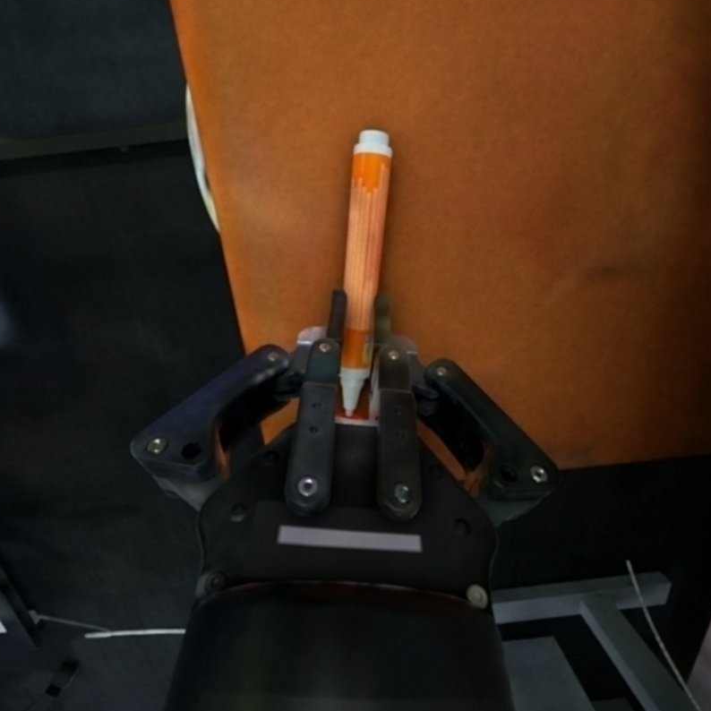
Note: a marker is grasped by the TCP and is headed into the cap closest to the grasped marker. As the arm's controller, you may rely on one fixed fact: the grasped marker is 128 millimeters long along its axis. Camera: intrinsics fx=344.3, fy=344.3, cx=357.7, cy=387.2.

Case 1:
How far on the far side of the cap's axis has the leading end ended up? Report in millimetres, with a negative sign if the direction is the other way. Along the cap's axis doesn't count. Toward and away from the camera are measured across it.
2

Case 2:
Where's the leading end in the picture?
(349, 415)

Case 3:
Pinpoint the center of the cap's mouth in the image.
(348, 418)

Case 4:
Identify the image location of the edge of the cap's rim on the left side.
(337, 417)

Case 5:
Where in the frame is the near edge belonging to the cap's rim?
(348, 424)

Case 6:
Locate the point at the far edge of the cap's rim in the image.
(349, 413)

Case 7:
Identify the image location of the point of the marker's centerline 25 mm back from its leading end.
(353, 372)

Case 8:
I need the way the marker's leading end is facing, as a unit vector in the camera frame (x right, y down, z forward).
[-0.09, 0.93, 0.35]

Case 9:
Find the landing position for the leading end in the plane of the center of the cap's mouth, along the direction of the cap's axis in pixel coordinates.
(348, 417)

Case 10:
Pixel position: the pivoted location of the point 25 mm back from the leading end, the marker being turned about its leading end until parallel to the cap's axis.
(353, 372)

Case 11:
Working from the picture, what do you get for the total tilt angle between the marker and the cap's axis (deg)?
1

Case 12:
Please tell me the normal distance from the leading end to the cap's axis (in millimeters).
2
